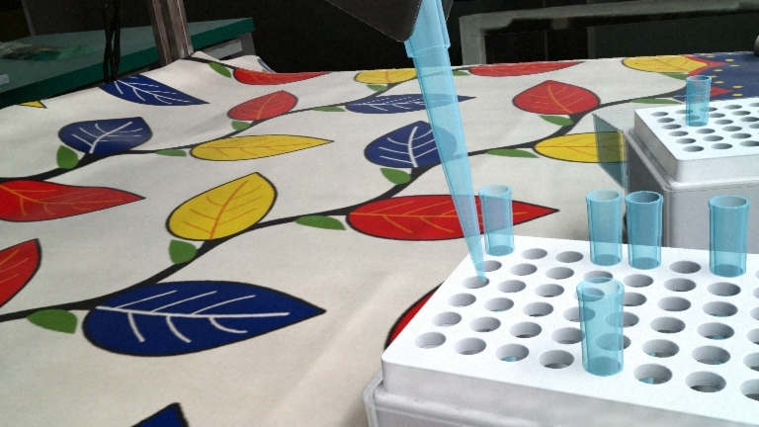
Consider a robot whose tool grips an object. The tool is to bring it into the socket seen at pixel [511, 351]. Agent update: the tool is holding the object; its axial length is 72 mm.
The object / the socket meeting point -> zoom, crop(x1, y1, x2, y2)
crop(360, 120, 660, 420)
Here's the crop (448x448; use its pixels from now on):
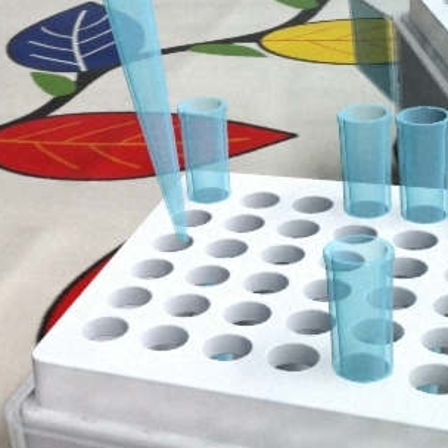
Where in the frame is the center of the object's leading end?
(183, 239)
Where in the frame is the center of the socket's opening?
(226, 346)
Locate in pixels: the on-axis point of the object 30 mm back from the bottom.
(139, 51)
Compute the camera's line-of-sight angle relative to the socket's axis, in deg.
58°
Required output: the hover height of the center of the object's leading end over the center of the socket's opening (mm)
20.3 mm
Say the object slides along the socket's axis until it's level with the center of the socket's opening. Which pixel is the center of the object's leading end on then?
(193, 356)
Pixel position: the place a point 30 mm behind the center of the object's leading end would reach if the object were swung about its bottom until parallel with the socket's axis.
(166, 47)
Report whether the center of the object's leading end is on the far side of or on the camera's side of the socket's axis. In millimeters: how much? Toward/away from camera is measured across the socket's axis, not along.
camera's side, 2.4 mm
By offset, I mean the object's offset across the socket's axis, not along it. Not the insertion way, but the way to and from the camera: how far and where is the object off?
2.4 mm too close to the camera
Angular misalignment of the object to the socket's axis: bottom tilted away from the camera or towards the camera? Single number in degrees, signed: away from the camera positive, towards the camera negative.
0
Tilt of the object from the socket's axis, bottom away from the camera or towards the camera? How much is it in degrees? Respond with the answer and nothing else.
0°
